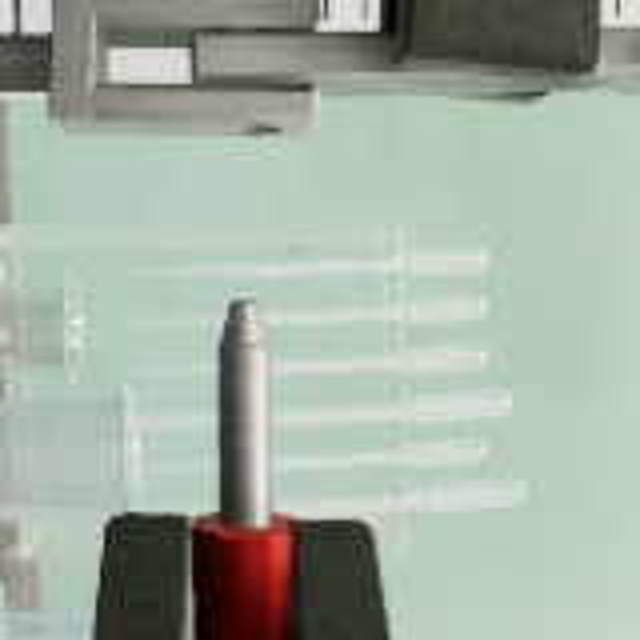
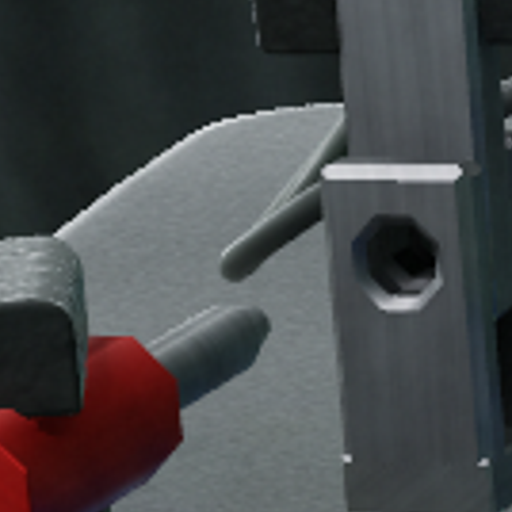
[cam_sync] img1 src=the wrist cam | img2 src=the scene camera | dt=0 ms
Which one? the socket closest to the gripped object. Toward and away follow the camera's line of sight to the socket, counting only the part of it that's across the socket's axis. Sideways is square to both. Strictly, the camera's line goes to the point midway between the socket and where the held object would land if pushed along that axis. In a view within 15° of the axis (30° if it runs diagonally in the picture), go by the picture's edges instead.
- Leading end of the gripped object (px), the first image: [244, 300]
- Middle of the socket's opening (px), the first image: [246, 128]
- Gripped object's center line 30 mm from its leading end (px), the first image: [246, 600]
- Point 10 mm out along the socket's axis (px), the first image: [246, 229]
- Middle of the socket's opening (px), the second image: [397, 262]
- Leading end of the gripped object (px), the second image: [254, 323]
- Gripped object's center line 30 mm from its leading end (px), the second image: [58, 441]
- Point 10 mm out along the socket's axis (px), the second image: [337, 296]
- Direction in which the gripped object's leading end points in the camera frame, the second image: [0.44, -0.31, 0.84]
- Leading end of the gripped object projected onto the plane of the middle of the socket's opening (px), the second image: [358, 265]
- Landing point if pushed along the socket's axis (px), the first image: [244, 124]
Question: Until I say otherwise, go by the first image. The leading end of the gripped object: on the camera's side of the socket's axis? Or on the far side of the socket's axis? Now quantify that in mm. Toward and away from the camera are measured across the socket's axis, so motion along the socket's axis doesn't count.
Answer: Camera's side, 3 mm
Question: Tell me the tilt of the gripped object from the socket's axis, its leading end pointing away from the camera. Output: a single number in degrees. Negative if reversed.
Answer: -1.1
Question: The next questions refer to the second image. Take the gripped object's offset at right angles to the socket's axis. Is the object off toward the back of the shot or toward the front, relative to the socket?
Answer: Toward the back
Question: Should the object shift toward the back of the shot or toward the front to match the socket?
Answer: Toward the front
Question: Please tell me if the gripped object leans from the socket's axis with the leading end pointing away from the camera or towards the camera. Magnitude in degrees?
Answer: Away, 0.8 deg
